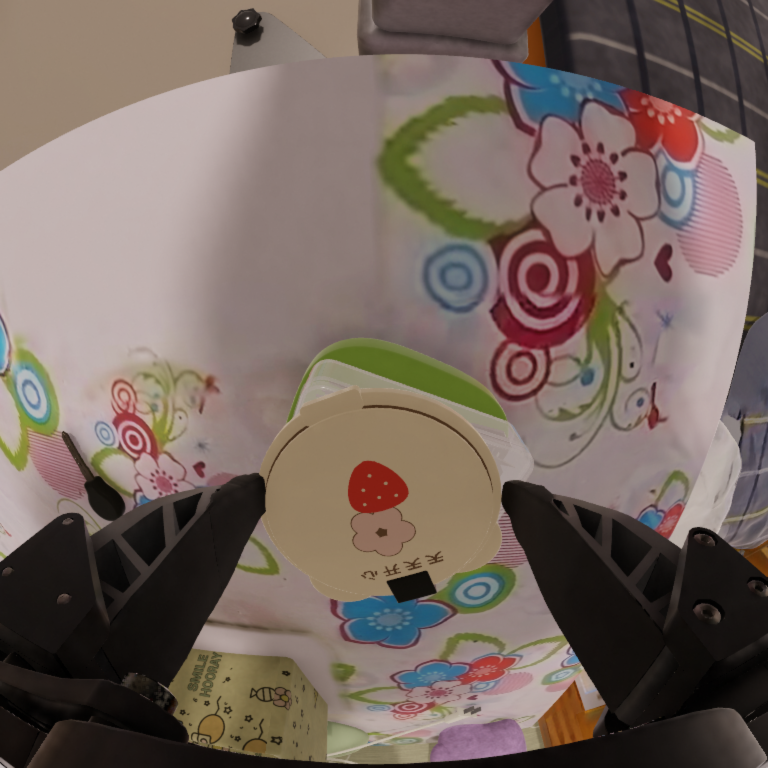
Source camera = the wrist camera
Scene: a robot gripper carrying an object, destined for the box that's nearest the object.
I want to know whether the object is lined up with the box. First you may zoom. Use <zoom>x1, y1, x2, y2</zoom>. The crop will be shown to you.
<zoom>230, 270, 700, 740</zoom>
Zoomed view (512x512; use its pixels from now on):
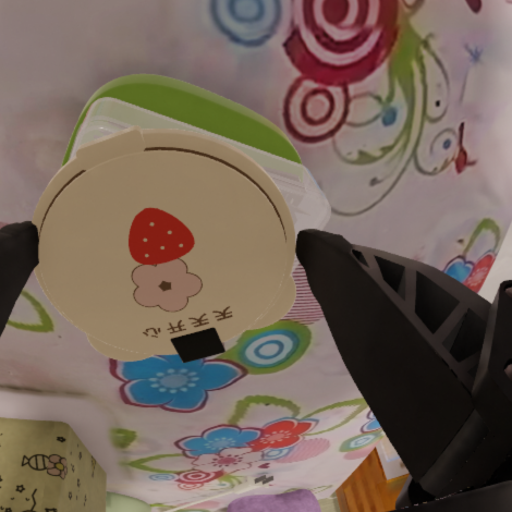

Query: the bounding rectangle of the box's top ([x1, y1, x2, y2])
[39, 116, 341, 315]

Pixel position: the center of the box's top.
(188, 236)

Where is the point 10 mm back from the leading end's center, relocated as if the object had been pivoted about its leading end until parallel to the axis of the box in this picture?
(167, 284)

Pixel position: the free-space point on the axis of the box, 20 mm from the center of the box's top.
(192, 278)

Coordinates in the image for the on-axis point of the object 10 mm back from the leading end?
(167, 281)

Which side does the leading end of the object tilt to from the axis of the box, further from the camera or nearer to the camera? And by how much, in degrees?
Further, 6.8°

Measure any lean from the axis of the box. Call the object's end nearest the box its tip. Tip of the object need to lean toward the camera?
Yes

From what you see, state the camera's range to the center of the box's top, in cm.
13.9 cm

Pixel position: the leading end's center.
(166, 261)

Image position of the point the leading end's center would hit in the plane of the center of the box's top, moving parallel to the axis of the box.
(166, 237)
